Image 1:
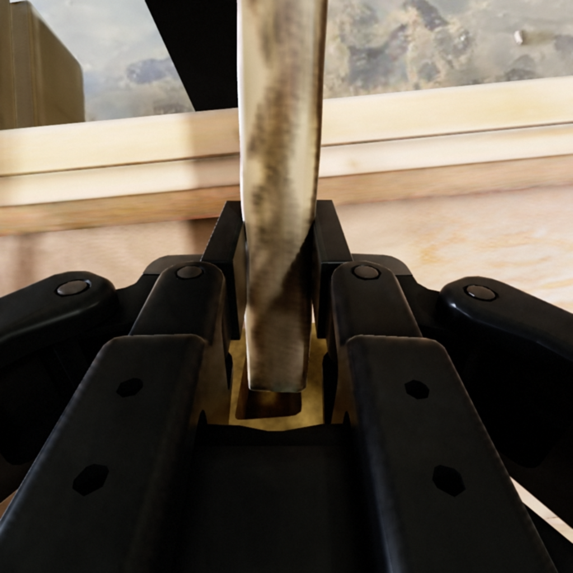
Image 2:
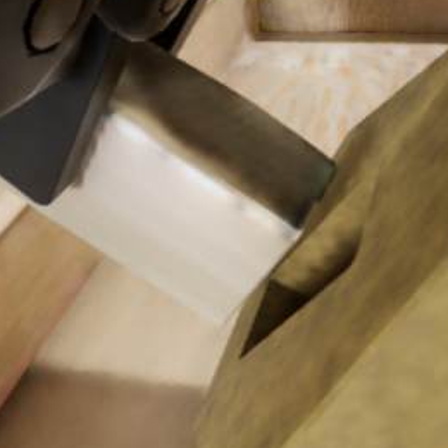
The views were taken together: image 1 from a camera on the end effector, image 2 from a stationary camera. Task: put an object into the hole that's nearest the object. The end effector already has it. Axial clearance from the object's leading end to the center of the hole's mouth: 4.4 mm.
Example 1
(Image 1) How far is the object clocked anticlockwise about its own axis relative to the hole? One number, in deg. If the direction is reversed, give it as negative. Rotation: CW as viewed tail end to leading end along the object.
-3
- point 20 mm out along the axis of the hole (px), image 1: (263, 328)
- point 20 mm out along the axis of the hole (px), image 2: (196, 212)
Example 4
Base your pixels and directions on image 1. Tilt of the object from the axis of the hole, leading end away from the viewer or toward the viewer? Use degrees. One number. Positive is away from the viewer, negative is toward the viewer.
-1
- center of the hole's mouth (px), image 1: (270, 376)
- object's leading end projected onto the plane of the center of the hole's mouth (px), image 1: (282, 369)
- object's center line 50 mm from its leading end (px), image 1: (283, 221)
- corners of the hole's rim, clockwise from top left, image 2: (382, 157), (354, 264), (238, 361), (270, 276)
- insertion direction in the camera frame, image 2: [0.87, 0.47, 0.15]
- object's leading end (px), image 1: (281, 359)
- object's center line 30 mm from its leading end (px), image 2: (132, 157)
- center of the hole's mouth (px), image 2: (301, 271)
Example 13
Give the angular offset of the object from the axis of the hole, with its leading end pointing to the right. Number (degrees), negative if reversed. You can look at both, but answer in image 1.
-7
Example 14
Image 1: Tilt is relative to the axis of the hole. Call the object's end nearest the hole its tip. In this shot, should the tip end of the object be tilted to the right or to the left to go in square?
It should be tilted to the right.
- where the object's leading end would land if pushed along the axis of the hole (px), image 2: (296, 264)
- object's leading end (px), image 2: (275, 252)
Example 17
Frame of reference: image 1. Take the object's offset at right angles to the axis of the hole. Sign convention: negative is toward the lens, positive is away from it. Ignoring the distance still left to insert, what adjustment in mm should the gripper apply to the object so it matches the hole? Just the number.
-3.4
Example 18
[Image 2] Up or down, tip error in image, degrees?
Down 4°
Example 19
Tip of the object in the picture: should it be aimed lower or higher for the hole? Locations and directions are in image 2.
higher
